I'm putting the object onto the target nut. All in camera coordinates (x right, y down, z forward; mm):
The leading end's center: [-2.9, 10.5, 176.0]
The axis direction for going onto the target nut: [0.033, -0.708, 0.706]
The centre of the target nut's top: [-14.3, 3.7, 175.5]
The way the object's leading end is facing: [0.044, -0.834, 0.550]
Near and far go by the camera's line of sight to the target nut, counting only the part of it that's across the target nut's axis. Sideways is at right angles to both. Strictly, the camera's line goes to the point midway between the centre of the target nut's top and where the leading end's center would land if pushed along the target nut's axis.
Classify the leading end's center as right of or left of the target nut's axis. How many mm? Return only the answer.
Right, 12 mm

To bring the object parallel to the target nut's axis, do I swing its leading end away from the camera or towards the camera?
Away

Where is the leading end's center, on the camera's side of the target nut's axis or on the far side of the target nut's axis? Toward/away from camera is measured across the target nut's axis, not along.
Far side
